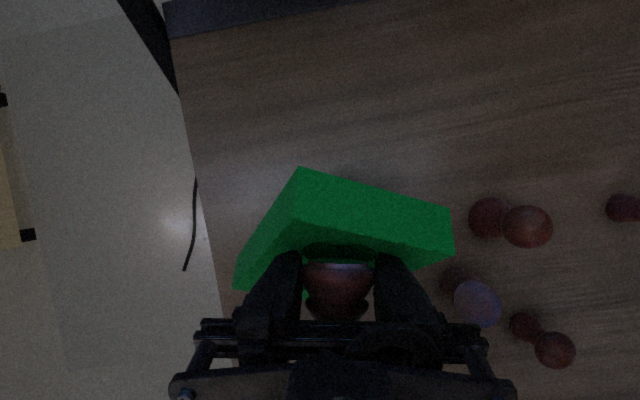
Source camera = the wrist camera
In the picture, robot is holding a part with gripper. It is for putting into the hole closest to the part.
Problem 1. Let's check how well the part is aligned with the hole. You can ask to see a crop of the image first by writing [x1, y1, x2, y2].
[250, 190, 410, 350]
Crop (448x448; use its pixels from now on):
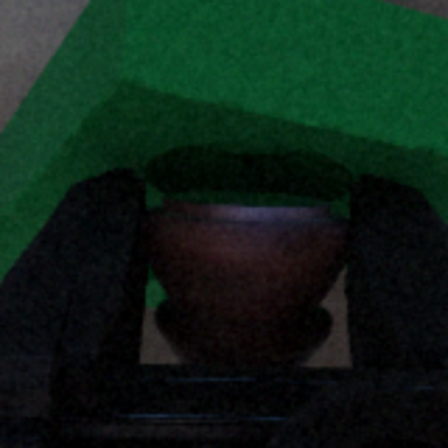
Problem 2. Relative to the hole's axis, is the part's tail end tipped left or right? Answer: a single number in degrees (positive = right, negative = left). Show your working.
Leading end at x=246, y=198
20 mm back along its center line: x=242, y=324
If it were straight, that would be at x=241, y=324
The difference has a component of 1.1 px right
At about 6.39 px/mm, that's 1.1 / 6.39 = 0.2 mm
Its tail end leans asin(0.2 / 20) = 1° that way, so its leading end points left
Answer: 1
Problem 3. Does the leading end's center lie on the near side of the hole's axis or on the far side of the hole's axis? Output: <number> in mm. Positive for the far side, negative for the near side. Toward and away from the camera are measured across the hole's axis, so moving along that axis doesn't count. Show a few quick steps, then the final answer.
Leading end at x=246, y=198, hole at x=247, y=180
Gap along the axis ≈ 5.9 mm
Pushed straight in, it lands at x=247, y=163
Its miss has a component of 16.3 px to the near side
Scale that way ≈ 1.98 px/mm
Offset = 16.3 / 1.98 = 8.2 mm
Answer: -8.2
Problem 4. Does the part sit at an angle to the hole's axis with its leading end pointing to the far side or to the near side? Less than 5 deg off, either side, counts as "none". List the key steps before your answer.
If it were straight, the part would be seen about 72° from end-on
It's seen about 95° from end-on
Its tail end leans 95 - 72 = 23° to the far side, so its leading end points to the near side
Answer: Near side
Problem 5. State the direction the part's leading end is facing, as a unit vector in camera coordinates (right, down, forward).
[0.03, -0.99, 0.10]
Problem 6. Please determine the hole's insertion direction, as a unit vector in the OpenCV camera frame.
[0.06, -0.88, 0.47]
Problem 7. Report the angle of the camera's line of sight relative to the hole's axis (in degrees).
71
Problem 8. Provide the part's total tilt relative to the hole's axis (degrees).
23
